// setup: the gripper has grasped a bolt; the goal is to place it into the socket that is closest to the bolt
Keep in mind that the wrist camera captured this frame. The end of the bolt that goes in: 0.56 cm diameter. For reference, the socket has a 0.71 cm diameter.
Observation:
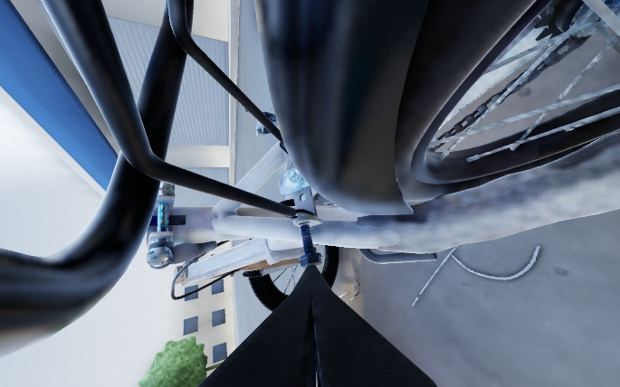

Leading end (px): [304, 226]
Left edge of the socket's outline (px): [298, 224]
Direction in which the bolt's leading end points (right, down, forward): [-0.19, -0.83, 0.53]
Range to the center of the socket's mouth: 12.0 cm
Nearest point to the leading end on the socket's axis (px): [305, 226]
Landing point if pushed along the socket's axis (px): [303, 222]
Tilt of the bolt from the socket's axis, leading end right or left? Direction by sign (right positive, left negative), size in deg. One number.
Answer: 1
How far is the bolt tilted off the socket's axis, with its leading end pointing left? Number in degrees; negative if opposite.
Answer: -1
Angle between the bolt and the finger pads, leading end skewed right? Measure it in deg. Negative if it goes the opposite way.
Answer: -8
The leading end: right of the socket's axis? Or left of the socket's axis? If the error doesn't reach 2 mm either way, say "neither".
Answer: neither
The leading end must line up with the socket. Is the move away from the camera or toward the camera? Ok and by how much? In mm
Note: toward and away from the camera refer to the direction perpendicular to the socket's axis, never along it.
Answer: Hard to tell from this view: somewhere between 5.0 mm toward and 5.0 mm away. A closer look or another angle would help.
